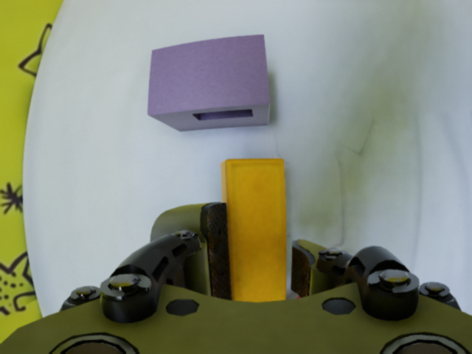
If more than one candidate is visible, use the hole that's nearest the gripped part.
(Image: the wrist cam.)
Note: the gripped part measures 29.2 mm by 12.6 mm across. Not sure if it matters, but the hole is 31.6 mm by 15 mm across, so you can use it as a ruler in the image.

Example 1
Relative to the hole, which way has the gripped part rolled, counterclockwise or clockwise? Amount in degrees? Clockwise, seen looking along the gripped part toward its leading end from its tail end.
23° clockwise

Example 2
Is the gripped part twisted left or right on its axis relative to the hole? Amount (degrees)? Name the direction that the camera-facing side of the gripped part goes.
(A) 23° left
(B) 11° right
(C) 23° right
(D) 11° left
C

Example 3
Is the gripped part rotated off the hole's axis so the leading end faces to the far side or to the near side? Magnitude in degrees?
1° to the far side

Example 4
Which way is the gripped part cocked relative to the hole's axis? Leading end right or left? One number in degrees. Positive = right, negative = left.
0

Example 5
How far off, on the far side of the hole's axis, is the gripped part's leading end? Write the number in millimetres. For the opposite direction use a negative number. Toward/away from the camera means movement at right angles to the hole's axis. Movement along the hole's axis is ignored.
-10.6

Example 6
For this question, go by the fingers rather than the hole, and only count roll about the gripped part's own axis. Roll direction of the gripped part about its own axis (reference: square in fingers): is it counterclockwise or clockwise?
clockwise
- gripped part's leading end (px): [252, 159]
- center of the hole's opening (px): [223, 115]
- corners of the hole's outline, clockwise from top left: [191, 114], [251, 109], [253, 116], [199, 120]
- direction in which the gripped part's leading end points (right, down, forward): [-0.04, -1.00, 0.01]
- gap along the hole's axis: 25.7 mm
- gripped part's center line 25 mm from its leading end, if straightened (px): [253, 210]
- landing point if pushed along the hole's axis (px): [249, 108]
